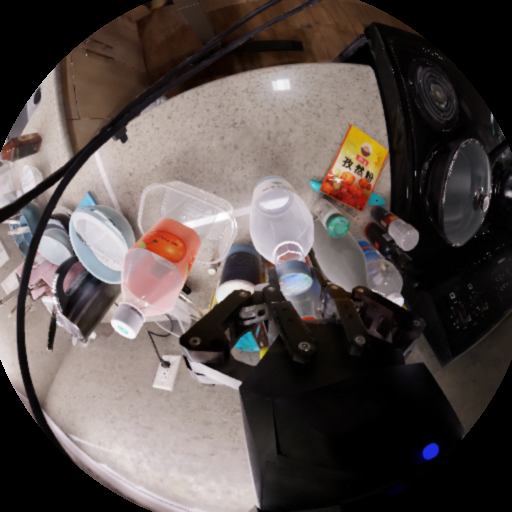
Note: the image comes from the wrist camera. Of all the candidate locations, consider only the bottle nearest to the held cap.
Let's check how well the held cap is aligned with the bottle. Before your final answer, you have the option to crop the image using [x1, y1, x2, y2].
[230, 220, 330, 320]
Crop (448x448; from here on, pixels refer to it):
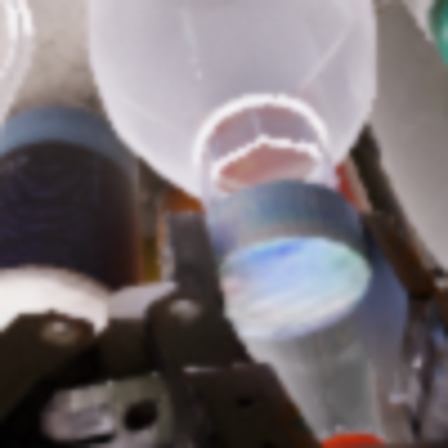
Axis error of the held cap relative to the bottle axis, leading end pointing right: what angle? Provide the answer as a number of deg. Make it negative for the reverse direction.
+3
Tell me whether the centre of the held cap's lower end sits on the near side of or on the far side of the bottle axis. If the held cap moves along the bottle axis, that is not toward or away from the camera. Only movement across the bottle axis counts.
far side
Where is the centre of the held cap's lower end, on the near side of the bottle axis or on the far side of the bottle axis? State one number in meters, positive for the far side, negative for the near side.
+0.006
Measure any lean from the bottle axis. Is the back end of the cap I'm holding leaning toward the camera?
No.
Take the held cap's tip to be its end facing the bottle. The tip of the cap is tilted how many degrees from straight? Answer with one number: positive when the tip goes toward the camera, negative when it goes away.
+12°
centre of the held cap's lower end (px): (277, 236)
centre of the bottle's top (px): (271, 194)
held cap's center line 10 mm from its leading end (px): (284, 276)
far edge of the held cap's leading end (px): (289, 284)
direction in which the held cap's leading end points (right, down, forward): [0.00, -0.71, 0.71]
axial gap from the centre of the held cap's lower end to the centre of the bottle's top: 0.006 m
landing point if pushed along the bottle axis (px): (273, 218)
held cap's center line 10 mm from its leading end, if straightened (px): (285, 268)
